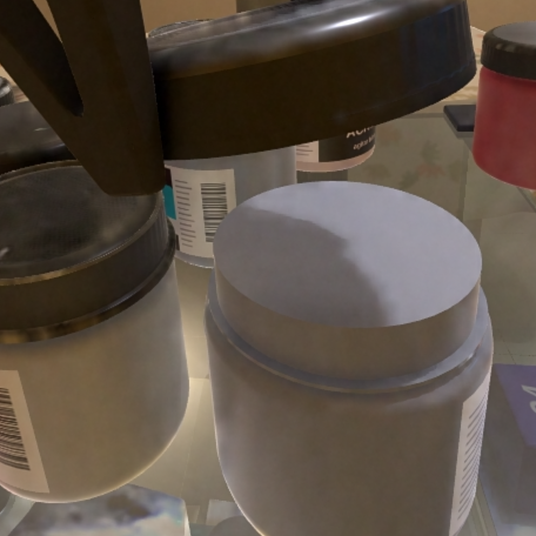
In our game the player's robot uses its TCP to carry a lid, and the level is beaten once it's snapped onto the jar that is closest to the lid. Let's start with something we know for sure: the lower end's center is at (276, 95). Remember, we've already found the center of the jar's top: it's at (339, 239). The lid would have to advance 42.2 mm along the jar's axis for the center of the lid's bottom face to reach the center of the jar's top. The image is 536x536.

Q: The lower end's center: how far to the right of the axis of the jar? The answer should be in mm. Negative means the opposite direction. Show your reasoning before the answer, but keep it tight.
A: Lower end at (276, 95), jar at (339, 239)
Gap along the axis ≈ 42.2 mm
Pushed straight on, it lands at (284, 279)
Its miss has a component of 55.8 px to the left
Scale that way ≈ 4.47 px/mm
Offset = 55.8 / 4.47 = 12.5 mm
Final answer: -12.5
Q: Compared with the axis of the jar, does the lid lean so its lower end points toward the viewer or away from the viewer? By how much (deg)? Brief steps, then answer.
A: If it were straight, the lid would be seen about 72° from end-on
It's seen about 78° from end-on
Its rear end leans 78 - 72 = 6° away from the viewer, so its lower end points toward the viewer
Final answer: toward, 6°
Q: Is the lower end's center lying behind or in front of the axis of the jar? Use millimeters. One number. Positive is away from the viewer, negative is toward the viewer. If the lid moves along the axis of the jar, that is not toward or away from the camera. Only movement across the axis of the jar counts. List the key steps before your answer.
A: Lower end at (276, 95), jar at (339, 239)
Gap along the axis ≈ 42.2 mm
Pushed straight on, it lands at (284, 279)
Its miss has a component of 42.2 px toward the viewer
Scale that way ≈ 2.55 px/mm
Offset = 42.2 / 2.55 = 16.5 mm
Final answer: -16.5
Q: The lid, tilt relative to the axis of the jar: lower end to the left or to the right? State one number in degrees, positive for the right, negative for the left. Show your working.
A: Lower end at (276, 95)
10 mm back along its center line: (266, 44)
If it were straight, that would be at (274, 44)
The difference has a component of 8.7 px to the left
At about 5.42 px/mm, that's 8.7 / 5.42 = 1.6 mm
Its rear end leans asin(1.6 / 10) = 9° that way, so its lower end points to the right
Final answer: 9
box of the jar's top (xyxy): [212, 180, 482, 328]
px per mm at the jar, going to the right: 4.3
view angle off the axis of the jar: 57°
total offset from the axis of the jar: 20.8 mm
